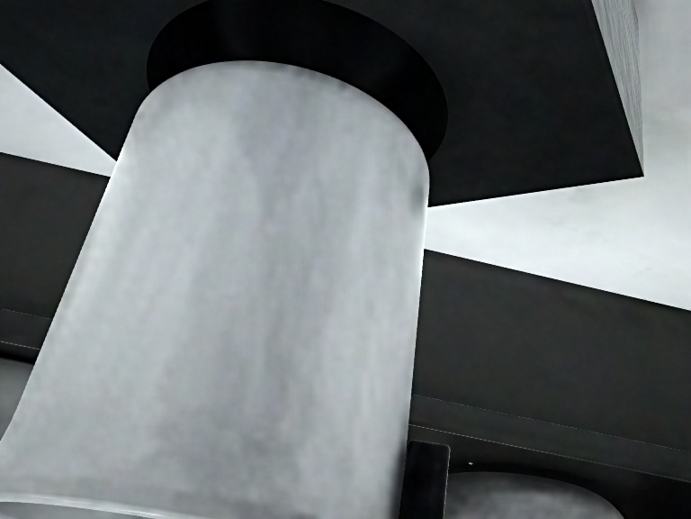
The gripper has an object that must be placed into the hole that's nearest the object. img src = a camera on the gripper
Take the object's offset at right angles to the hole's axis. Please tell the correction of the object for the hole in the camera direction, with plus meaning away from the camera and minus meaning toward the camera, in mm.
+3 mm

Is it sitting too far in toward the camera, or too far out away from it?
Too far in toward the camera

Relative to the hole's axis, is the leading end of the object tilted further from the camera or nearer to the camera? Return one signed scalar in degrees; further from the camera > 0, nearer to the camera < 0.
-1

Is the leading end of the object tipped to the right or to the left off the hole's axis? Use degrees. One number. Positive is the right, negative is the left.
0

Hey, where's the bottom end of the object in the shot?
[285, 150]

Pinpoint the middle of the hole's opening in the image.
[296, 109]

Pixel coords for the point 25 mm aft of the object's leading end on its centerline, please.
[261, 251]

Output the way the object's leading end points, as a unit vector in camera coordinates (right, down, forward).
[0.16, -0.88, 0.45]

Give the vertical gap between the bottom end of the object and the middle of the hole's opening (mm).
14

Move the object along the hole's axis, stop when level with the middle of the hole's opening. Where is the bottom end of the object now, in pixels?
[296, 101]
